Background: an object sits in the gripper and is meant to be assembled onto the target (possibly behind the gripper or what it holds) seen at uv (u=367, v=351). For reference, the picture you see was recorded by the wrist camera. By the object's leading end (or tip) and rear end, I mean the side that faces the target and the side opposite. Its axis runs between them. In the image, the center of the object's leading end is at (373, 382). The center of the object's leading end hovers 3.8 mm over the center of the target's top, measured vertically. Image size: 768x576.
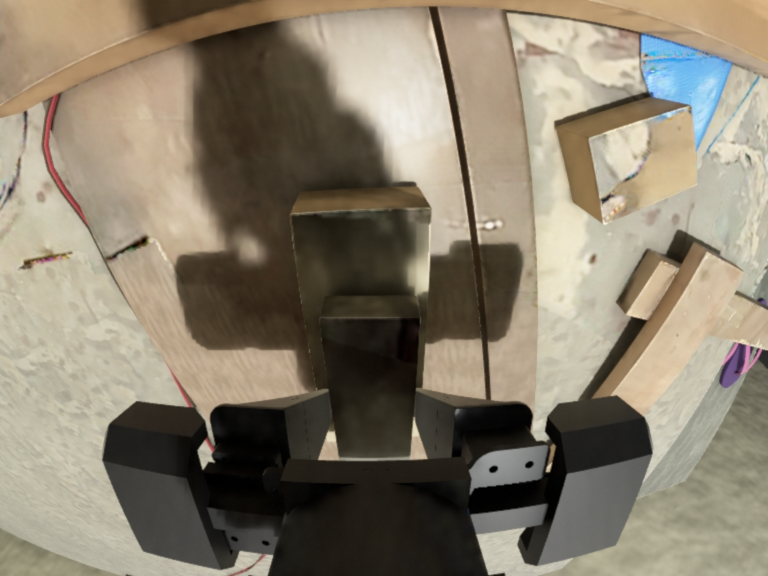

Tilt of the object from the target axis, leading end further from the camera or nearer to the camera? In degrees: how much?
0 degrees

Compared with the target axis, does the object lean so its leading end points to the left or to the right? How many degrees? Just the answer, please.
4 degrees right

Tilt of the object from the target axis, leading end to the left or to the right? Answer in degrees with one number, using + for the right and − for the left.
4

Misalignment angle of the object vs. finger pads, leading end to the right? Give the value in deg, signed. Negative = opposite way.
1

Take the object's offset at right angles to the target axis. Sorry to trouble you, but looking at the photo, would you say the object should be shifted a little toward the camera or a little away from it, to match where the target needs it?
toward

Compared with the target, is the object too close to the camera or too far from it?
Too far

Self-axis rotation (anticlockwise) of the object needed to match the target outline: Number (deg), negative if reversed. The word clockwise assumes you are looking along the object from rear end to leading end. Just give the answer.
1
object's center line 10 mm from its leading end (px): (372, 396)
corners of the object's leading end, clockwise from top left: (323, 294), (417, 294), (408, 442), (341, 442)
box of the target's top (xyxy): [287, 206, 433, 442]
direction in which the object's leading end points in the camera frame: [0.00, -0.51, 0.86]
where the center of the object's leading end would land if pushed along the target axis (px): (372, 377)
